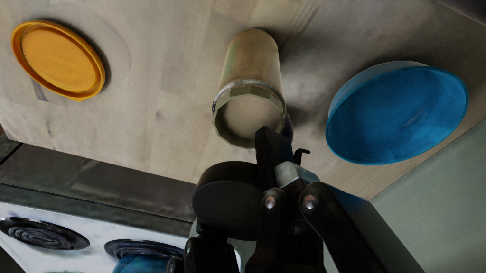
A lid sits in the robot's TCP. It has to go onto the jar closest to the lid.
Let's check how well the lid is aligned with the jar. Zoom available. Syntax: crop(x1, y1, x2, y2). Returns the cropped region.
crop(170, 73, 370, 273)
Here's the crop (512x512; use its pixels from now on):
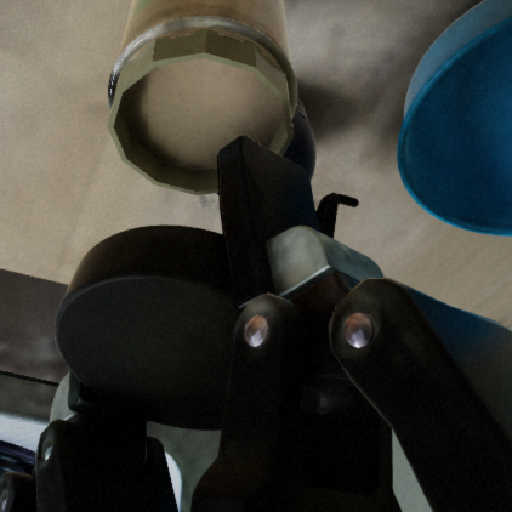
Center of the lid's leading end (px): (187, 310)
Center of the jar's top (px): (199, 131)
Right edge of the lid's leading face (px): (305, 332)
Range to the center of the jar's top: 14.3 cm
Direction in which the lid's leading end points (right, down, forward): [0.20, -0.60, 0.78]
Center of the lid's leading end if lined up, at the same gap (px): (191, 258)
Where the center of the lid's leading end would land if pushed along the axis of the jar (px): (195, 184)

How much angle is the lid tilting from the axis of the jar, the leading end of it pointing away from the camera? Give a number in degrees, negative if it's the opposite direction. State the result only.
6

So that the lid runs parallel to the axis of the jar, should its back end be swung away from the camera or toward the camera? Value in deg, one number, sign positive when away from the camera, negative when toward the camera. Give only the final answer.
6

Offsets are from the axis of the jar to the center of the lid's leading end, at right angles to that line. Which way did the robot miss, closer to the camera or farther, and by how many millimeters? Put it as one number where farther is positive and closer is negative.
+18.2 mm

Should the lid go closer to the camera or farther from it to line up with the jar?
Closer

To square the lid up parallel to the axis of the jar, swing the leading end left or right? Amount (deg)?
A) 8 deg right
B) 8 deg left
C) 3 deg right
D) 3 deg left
B

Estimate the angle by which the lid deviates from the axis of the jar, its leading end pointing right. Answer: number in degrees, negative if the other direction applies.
8
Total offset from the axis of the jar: 18.2 mm
